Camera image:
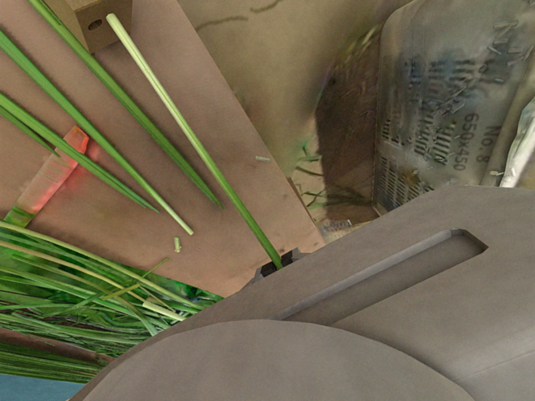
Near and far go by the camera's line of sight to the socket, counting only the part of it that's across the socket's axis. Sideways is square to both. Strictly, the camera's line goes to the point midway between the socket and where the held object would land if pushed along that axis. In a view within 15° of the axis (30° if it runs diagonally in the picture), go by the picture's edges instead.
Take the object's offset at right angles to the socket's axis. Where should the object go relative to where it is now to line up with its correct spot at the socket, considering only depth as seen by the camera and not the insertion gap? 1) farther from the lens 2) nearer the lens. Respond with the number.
1
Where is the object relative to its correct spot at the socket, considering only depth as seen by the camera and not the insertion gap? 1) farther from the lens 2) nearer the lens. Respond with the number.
2
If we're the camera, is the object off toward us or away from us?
toward us
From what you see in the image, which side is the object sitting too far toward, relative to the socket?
The right
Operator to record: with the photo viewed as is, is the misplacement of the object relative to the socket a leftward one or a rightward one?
Rightward
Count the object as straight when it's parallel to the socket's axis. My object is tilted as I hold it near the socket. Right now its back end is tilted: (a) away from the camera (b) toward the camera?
b
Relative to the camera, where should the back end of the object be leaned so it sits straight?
Away from the camera
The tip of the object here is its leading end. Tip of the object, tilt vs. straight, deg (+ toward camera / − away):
-13.5°
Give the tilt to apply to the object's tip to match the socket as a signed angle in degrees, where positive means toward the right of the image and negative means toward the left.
-4.0°
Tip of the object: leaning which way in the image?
Right
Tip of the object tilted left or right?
Right
